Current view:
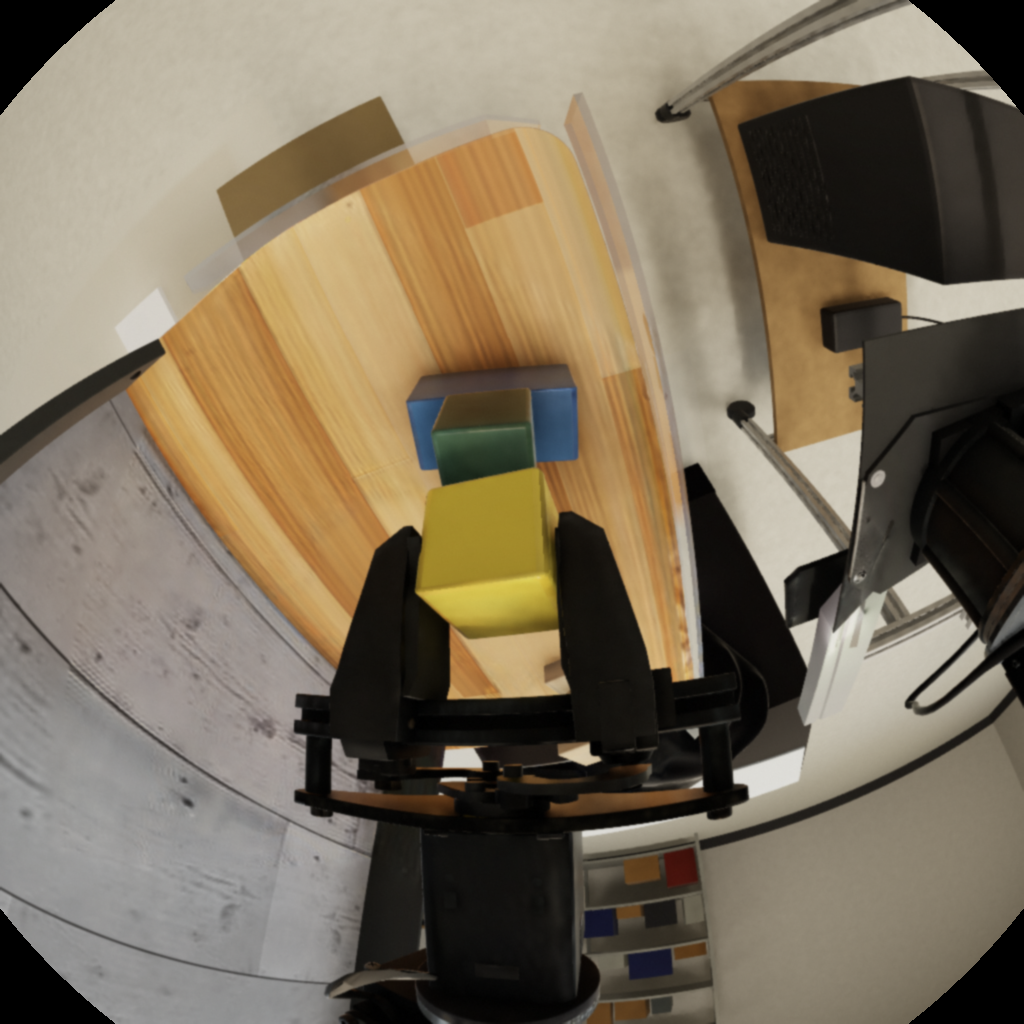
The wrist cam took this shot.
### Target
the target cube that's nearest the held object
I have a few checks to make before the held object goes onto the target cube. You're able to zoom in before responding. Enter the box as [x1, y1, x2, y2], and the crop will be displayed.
[360, 350, 650, 640]
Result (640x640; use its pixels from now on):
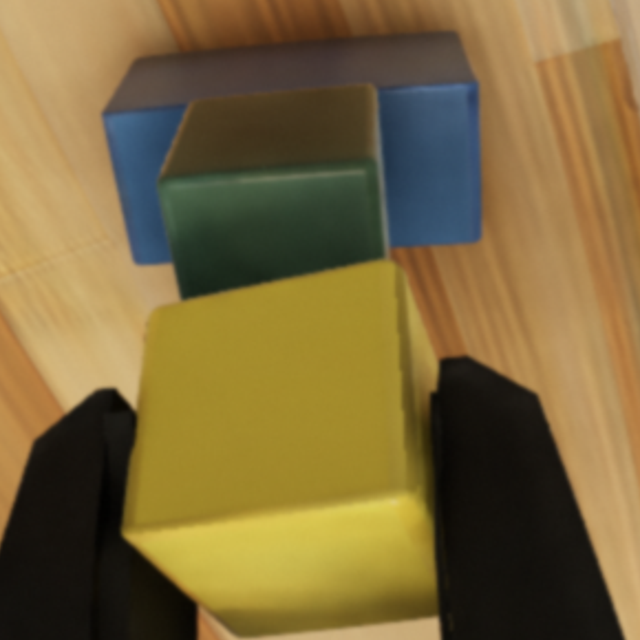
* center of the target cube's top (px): [278, 272]
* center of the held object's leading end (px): [309, 357]
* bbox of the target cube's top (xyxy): [152, 160, 393, 369]
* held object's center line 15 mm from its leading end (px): [308, 466]
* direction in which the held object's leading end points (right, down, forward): [-0.01, -0.81, 0.59]
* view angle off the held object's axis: 54 degrees
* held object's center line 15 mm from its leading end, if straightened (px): [303, 438]
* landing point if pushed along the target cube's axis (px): [315, 275]
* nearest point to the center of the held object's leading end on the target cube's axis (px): [267, 353]
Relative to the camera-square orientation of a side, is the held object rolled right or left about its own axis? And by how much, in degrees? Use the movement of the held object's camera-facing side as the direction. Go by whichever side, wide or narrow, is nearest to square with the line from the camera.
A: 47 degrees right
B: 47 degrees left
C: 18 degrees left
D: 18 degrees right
C
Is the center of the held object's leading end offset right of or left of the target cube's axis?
right
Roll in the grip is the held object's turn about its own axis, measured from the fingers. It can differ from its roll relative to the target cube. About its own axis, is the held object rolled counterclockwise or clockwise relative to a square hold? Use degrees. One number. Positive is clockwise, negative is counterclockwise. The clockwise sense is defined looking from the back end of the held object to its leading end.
-6
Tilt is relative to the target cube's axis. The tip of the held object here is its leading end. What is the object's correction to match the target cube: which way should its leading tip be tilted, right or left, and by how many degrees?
Right, 4 degrees
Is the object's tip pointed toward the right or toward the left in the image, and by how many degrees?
Toward the left, 4°
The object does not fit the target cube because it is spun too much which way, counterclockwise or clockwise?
counterclockwise
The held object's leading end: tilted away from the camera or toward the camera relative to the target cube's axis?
toward
